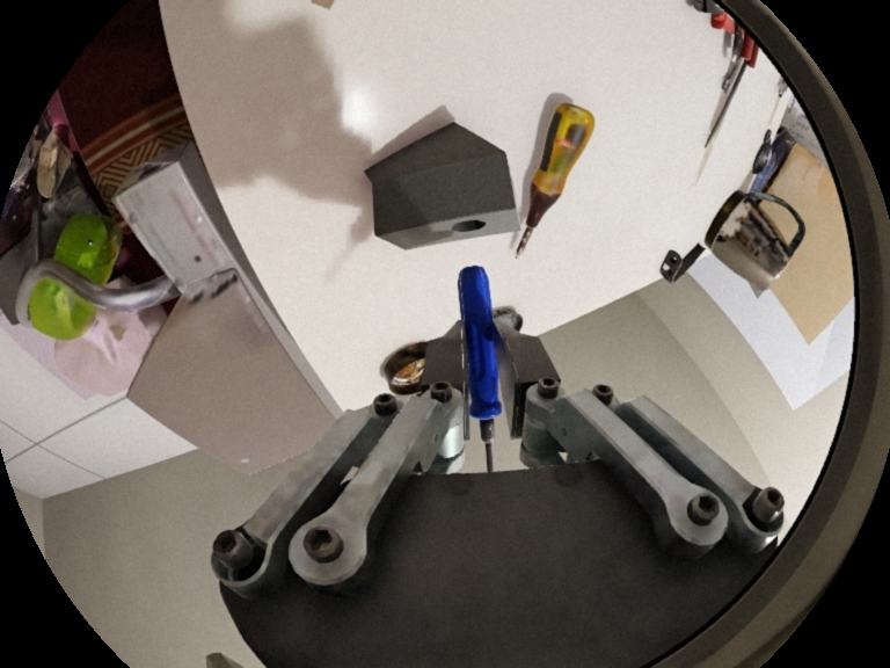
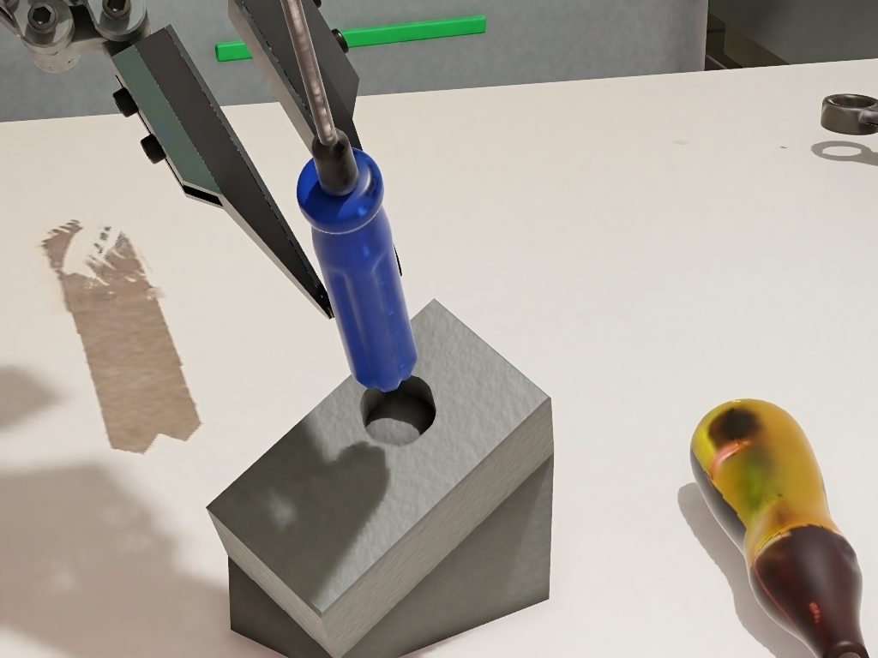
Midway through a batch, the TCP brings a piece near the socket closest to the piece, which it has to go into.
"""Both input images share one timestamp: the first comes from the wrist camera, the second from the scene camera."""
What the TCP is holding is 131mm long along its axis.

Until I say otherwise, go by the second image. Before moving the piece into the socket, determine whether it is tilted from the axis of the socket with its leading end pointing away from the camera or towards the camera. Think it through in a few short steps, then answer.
Leading end at (386,369)
50 mm back along its center line: (349,231)
If it were straight, that would be at (358,243)
The difference has a component of 13.5 px away from the camera
At about 4.96 px/mm, that's 13.5 / 4.96 = 2.7 mm
Its tail end leans asin(2.7 / 50) = 3° that way, so its leading end points towards the camera
Answer: towards

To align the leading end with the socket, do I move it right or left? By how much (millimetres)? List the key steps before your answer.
Leading end at (386,369), socket at (397,408)
Gap along the axis ≈ 19.6 mm
Pushed straight in, it lands at (395,411)
Its miss has a component of 2.9 px left
Scale that way ≈ 4.91 px/mm
Offset = 2.9 / 4.91 = 0.6 mm
Answer: right, 0.6 mm

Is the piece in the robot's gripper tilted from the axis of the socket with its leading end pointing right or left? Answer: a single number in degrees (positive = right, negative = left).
+1

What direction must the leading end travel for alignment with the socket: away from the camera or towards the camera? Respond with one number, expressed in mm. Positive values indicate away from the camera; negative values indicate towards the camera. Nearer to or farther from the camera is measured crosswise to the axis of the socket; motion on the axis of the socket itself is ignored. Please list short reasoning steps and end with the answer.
The second image: leading end at (386,369), socket at (397,408)
The first image: leading end at (471,267), socket at (468,226)
Let g be the gap along the axis, d the offset away from the second image's camera, and s the offset to the right in the second image
s ≈ -0.6 mm
In the second image it looks 7.9 mm out along the axis: 0.43 g + 0.9 d = 7.9
In the first image it looks 18.7 mm out along the axis: 0.95 g - 0.29 d + 0.12 s = 18.7
Solving: g = 19.6 mm, d = -0.6 mm
Answer: +0.6
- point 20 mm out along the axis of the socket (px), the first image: (473,268)
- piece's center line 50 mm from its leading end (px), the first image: (483,378)
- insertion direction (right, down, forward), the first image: [-0.10, -0.99, -0.01]
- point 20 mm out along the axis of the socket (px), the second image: (388,365)
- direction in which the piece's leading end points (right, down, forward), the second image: [0.10, 0.50, 0.86]
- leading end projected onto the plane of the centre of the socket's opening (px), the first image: (466,226)
